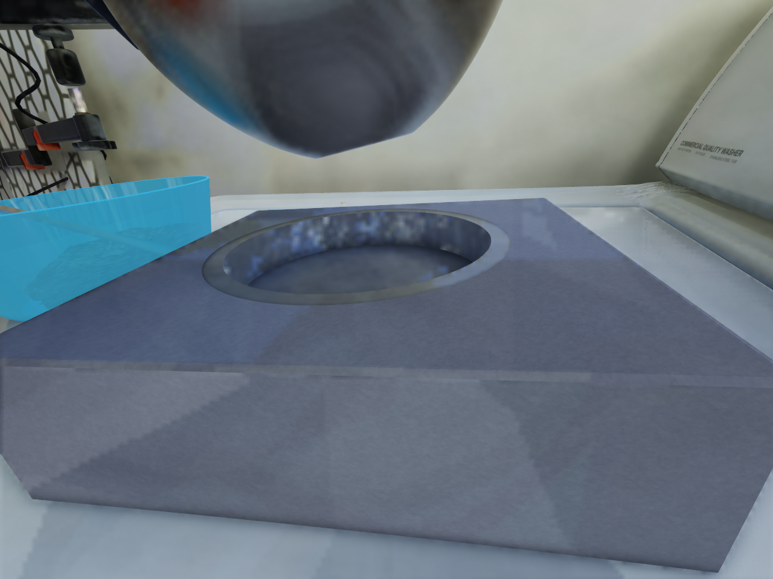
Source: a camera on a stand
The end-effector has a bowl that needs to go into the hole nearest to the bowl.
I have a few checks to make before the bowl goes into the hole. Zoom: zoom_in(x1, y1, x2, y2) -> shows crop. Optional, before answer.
zoom_in(150, 0, 610, 460)
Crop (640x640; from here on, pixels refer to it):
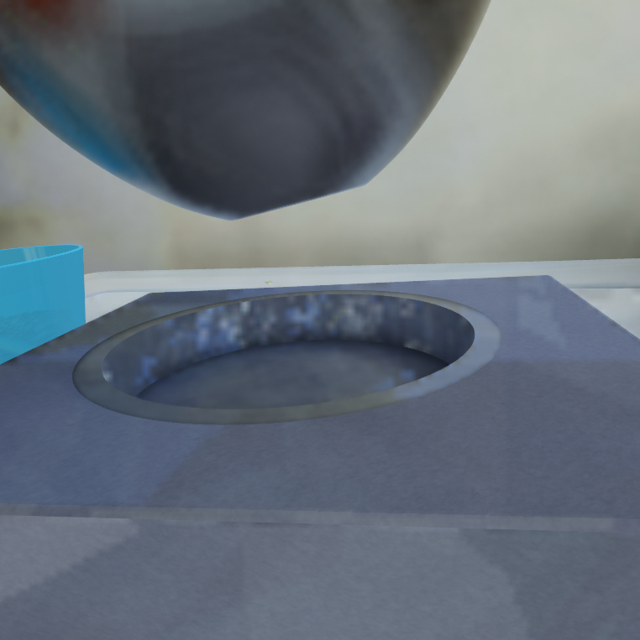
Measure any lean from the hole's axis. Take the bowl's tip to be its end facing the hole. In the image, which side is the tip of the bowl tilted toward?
Right
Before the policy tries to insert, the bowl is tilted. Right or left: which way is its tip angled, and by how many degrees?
Right, 9 degrees
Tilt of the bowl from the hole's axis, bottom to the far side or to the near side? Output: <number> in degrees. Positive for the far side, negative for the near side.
-3
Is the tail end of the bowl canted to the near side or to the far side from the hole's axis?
far side
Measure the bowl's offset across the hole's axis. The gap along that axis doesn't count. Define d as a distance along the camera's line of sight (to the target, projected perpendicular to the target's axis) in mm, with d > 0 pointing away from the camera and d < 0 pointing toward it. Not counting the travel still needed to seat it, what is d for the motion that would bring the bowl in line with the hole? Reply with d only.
-27
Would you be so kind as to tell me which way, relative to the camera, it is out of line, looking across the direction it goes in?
Away from the camera
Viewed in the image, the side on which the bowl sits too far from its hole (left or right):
Right
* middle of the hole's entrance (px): [290, 333]
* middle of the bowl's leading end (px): [296, 204]
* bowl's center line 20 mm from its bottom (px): [275, 117]
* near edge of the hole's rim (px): [293, 406]
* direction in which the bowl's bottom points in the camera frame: [0.23, 0.90, 0.37]
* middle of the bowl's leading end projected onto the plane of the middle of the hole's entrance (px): [305, 305]
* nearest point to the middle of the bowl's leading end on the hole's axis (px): [277, 212]
